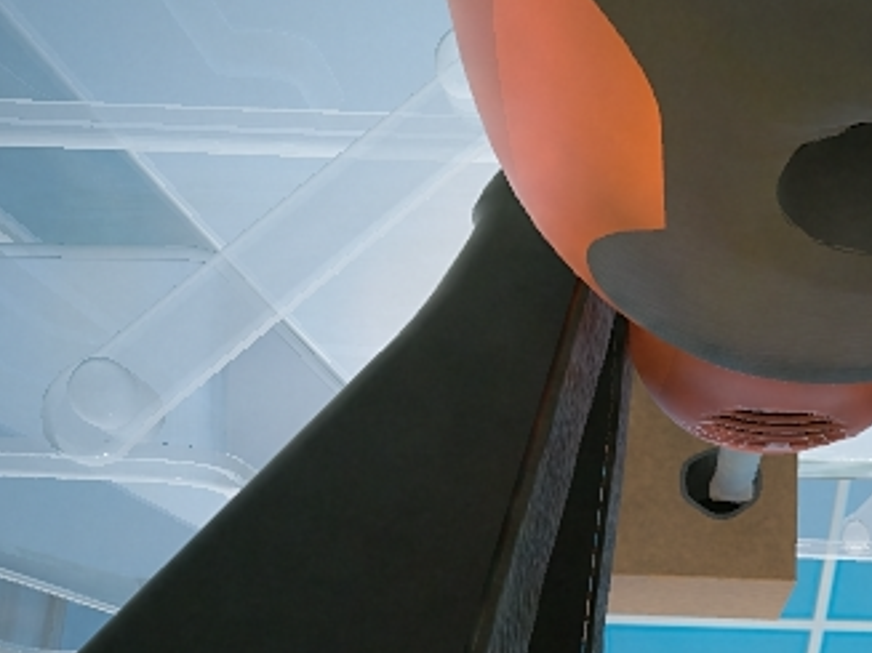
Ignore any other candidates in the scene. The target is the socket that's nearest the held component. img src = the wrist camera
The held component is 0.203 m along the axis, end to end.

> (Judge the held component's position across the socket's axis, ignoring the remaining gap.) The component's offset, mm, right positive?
1.2 mm

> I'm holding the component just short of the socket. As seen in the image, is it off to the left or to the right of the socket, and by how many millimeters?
To the right, 1.2 mm

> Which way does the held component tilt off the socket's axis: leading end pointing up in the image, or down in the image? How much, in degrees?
up, 4 degrees

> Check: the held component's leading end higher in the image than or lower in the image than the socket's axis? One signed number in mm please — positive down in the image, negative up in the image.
2.8

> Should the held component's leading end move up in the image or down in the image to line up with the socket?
up
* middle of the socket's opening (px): (720, 480)
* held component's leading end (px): (729, 498)
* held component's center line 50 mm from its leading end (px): (741, 440)
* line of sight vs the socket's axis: 12 degrees
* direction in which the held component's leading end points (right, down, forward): [0.00, 0.21, 0.98]

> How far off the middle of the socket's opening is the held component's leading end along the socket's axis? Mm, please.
Can't tell exactly from nearly end-on: probably 0 to 7 mm. A look from the side would settle it.
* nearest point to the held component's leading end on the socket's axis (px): (720, 479)
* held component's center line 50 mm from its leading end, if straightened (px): (742, 412)
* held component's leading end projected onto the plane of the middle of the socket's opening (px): (729, 499)
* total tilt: 4 degrees
